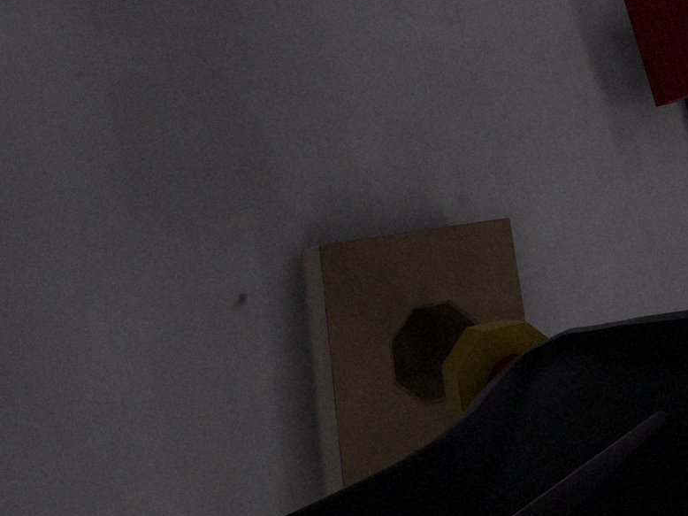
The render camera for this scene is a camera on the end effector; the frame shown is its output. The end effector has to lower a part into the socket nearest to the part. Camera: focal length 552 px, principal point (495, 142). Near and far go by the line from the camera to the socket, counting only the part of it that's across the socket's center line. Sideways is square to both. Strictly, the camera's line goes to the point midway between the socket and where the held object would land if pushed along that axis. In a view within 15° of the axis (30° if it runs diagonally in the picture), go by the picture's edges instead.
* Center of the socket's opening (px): (437, 351)
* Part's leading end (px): (471, 365)
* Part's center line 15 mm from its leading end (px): (491, 374)
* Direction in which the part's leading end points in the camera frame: [-0.31, 0.25, 0.92]
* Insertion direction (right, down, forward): [-0.42, 0.21, 0.88]
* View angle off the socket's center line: 21°
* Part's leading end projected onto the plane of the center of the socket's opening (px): (436, 352)

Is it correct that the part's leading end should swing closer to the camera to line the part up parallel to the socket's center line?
Yes

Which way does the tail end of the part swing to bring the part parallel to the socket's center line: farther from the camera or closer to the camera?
Farther

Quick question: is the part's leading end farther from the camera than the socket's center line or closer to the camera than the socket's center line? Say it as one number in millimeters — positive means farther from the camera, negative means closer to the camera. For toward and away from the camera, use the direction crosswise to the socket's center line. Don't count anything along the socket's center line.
0
